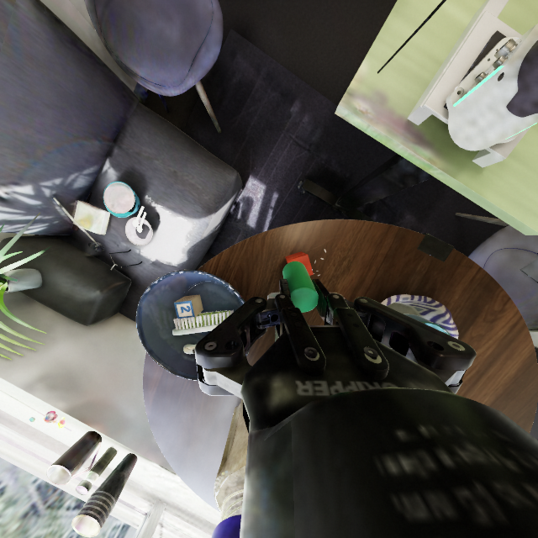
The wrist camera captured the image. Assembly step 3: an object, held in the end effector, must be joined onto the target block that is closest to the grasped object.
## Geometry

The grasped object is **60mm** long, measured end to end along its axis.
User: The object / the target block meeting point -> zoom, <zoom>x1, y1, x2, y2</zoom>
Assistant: <zoom>240, 220, 340, 320</zoom>
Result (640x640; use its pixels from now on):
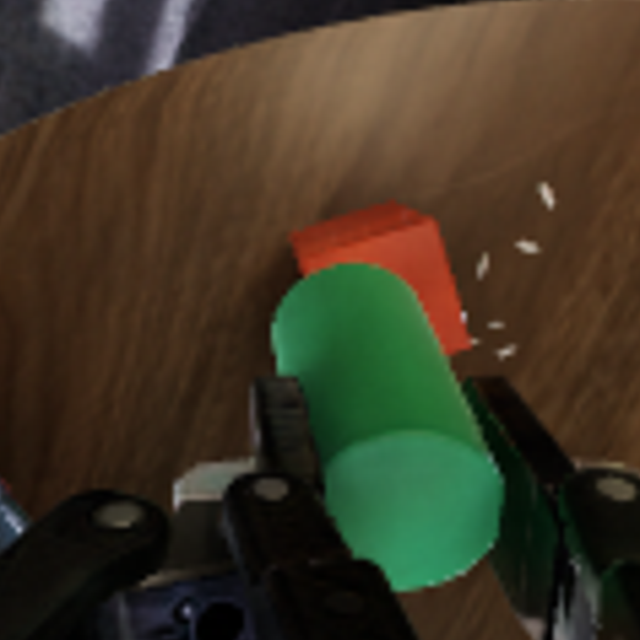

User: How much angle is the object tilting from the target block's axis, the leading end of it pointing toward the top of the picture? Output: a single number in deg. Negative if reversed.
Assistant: 17

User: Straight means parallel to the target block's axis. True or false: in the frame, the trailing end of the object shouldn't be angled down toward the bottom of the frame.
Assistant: True

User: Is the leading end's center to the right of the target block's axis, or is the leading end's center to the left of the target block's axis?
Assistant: left

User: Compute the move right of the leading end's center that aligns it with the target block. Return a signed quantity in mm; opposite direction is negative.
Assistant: 9.9

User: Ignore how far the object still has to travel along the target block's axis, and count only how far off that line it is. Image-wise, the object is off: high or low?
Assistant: Low

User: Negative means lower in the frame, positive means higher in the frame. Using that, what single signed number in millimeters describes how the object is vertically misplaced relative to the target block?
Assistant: -2.1 mm

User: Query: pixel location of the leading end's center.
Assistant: [347, 327]

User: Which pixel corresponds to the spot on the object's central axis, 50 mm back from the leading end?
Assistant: [393, 480]

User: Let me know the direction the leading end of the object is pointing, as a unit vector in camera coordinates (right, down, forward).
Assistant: [0.00, -0.45, 0.89]

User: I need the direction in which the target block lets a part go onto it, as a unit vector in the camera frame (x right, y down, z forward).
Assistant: [0.06, -0.17, 0.98]

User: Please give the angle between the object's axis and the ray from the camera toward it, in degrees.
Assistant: 29°

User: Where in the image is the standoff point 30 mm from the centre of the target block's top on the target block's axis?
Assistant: [410, 330]

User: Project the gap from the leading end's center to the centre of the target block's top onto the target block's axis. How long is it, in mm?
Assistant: Hard to tell when looking along the axis: about 9 to 32 mm. A side view would settle it.

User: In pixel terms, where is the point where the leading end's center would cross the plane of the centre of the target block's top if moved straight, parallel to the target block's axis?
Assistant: [339, 312]

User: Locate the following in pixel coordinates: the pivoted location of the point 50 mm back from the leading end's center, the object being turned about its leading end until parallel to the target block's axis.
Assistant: [381, 390]
